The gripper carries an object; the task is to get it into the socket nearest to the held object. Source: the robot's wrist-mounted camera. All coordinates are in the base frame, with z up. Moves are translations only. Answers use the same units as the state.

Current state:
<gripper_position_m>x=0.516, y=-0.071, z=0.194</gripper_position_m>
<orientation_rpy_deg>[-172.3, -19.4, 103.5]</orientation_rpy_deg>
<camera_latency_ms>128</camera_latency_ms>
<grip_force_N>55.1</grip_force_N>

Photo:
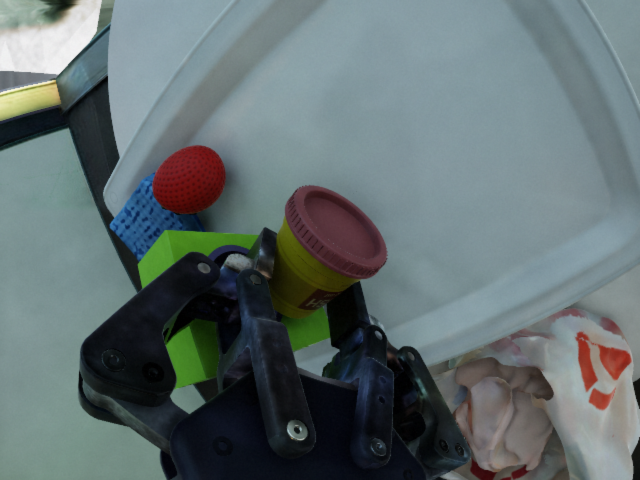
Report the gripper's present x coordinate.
0.516
